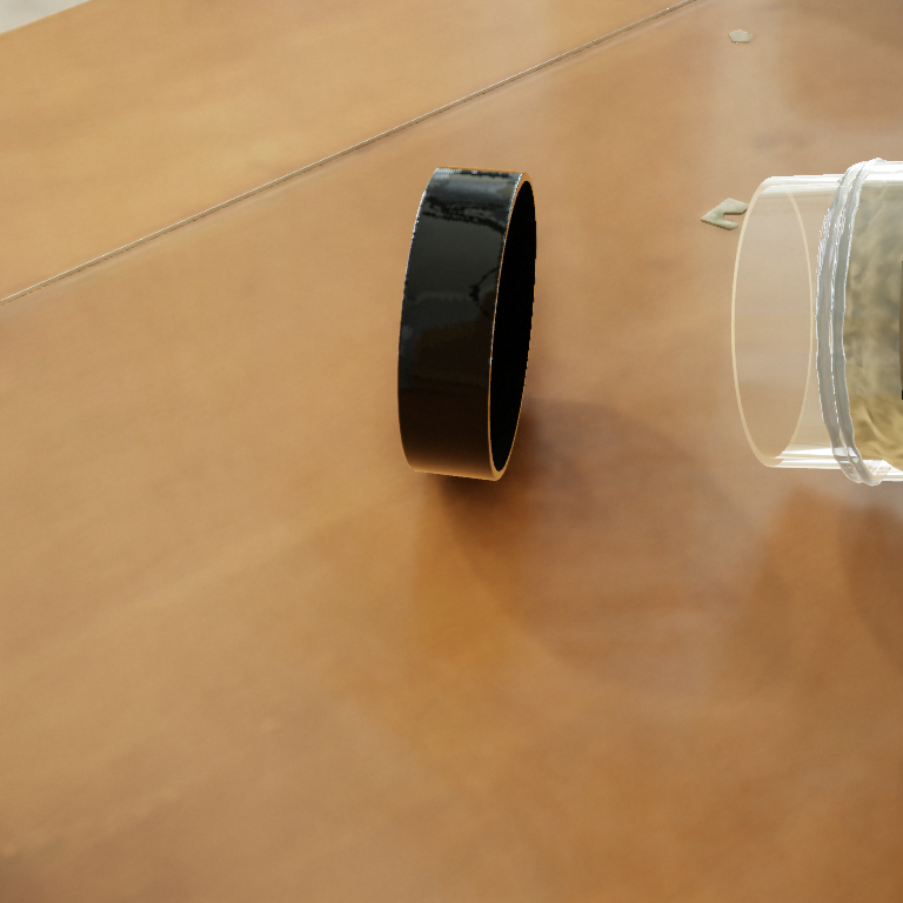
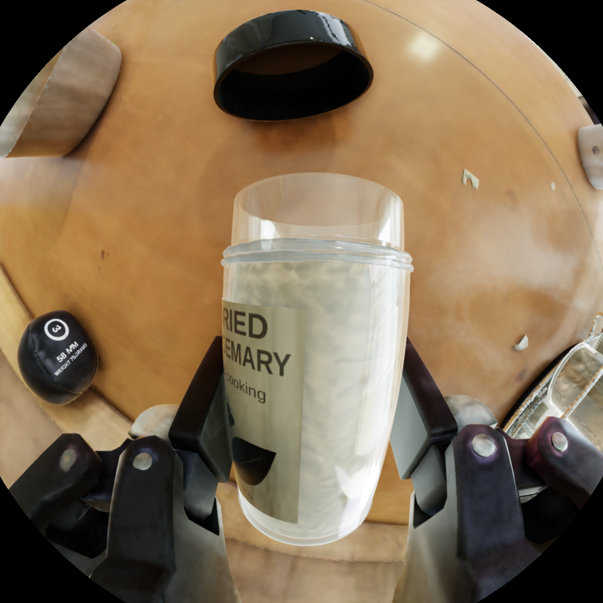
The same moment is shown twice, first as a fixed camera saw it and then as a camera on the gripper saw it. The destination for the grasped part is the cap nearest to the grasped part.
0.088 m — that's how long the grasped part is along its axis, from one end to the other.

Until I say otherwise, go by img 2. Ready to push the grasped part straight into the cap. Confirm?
No. Tilt the grasped part's back end 9.6° right and 14.9° farther from the camera, pivoting on its leading end. Move the grasped part 4.7 mm farther from the camera. Then guide it straight in.
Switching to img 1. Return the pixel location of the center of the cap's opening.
(513, 327)
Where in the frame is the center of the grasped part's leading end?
(775, 322)
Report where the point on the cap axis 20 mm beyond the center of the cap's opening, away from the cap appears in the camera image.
(653, 340)
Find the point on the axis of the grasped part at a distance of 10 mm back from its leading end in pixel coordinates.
(846, 322)
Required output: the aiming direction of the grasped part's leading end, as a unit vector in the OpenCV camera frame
[-0.90, -0.03, 0.44]
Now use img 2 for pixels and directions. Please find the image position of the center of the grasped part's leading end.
(318, 208)
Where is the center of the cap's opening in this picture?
(294, 90)
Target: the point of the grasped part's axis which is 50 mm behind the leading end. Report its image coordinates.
(311, 406)
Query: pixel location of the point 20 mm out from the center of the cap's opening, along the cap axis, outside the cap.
(306, 150)
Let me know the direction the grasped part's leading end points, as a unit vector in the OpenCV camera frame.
[0.03, -1.00, -0.08]
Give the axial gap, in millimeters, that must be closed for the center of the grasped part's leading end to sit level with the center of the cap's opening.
36.5 mm
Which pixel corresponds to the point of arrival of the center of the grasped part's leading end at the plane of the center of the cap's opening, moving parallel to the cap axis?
(294, 81)
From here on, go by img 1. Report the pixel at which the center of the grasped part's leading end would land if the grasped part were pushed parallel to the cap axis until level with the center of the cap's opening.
(514, 298)
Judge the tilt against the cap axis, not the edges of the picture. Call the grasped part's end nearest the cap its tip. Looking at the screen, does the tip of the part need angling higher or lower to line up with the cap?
Higher
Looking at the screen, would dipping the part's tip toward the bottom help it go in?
No
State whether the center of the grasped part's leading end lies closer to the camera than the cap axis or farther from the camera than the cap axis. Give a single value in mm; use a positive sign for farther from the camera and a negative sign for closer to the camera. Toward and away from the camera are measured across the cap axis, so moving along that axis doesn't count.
-2.5
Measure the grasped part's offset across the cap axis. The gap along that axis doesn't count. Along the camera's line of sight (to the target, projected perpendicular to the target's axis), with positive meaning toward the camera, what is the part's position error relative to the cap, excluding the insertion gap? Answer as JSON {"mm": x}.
{"mm": 2.5}
